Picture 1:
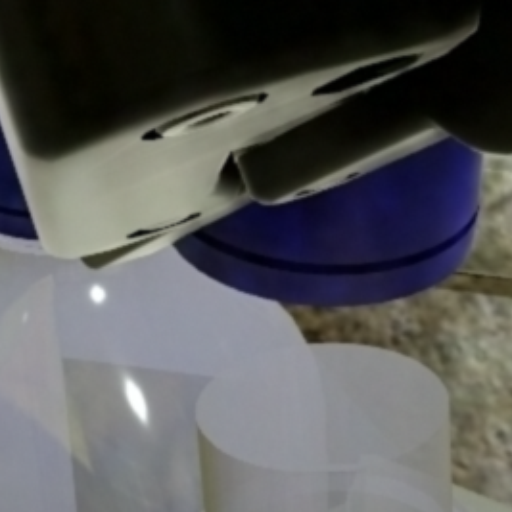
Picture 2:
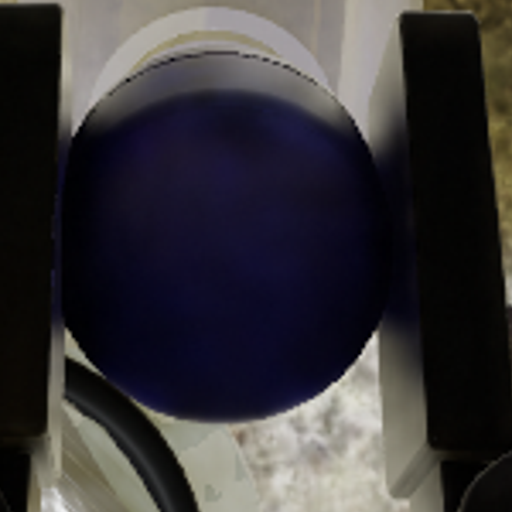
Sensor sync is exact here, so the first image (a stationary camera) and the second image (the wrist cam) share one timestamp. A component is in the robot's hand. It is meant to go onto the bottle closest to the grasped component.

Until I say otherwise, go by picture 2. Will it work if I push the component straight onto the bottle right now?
Not yet. Tilt the component's rear end 9° up in the image, pivoting on its leading end. Then guide it straight on.
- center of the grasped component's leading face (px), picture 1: (318, 220)
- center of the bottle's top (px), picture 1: (322, 402)
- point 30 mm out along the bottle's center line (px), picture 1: (310, 132)
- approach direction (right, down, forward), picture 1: [0.04, 0.91, 0.41]
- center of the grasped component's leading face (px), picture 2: (217, 197)
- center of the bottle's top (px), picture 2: (212, 156)
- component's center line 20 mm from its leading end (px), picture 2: (223, 281)
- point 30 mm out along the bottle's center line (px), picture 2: (215, 216)
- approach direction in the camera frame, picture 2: [0.01, -0.02, 1.00]
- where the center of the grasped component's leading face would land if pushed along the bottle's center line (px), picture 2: (215, 159)
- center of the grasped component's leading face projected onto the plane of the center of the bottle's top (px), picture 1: (326, 402)
